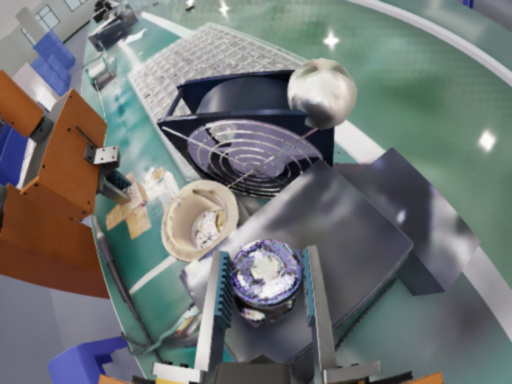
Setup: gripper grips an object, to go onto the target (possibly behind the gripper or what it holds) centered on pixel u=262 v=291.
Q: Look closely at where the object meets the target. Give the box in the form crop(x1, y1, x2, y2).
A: crop(190, 190, 350, 350)
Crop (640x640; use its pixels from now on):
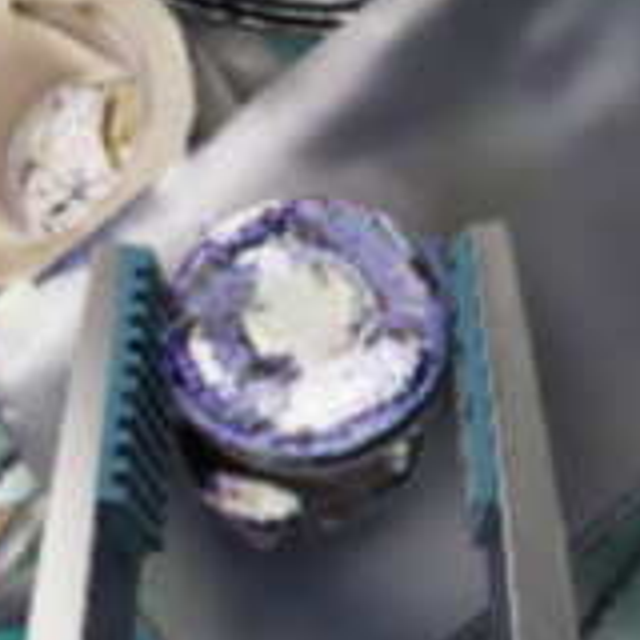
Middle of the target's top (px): (290, 407)
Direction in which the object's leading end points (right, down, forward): [0.12, 0.65, 0.75]
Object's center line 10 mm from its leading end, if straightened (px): (295, 333)
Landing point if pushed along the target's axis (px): (317, 345)
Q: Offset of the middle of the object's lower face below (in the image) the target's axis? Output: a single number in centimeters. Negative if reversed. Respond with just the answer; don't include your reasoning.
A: -1.04
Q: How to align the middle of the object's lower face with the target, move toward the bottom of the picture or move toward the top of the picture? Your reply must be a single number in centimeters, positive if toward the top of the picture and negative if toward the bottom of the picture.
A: -1.04
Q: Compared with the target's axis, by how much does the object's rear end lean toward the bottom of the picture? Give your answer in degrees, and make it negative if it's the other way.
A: -15
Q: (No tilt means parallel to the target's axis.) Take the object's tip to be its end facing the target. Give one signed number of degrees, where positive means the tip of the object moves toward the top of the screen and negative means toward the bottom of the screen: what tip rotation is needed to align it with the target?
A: 15
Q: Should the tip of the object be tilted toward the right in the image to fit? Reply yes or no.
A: yes
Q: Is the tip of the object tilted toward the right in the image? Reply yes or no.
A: no
